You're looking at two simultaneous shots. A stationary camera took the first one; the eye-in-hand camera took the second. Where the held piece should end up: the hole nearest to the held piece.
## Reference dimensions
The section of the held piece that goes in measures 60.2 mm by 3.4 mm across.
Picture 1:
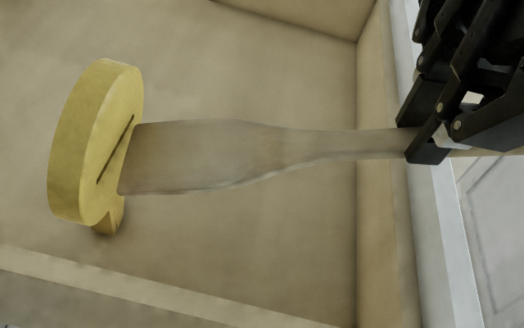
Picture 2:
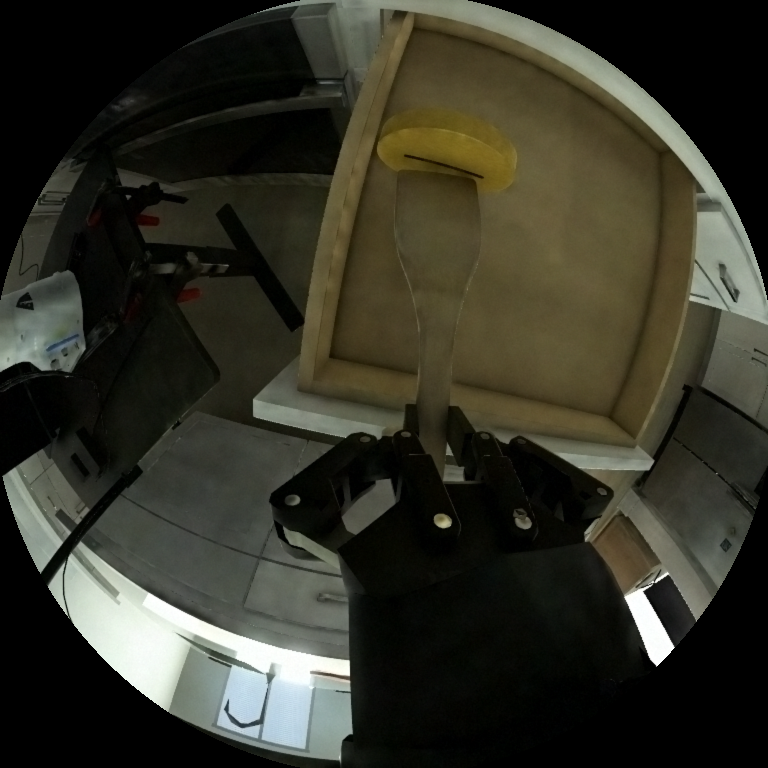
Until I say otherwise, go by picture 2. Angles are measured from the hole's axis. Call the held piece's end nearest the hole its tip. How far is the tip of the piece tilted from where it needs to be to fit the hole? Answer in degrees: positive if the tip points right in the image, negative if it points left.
-10°

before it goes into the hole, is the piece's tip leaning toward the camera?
no

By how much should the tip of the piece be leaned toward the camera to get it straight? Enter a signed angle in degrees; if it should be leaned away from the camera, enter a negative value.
17°

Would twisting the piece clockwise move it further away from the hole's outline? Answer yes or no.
No

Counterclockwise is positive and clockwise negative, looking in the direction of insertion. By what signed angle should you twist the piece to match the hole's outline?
-2°

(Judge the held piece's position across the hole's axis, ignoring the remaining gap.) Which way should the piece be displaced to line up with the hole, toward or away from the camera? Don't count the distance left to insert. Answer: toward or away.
toward

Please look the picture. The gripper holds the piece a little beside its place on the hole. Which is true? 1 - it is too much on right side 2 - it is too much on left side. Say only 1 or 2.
2

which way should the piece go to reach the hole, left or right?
right

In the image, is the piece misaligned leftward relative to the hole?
Yes
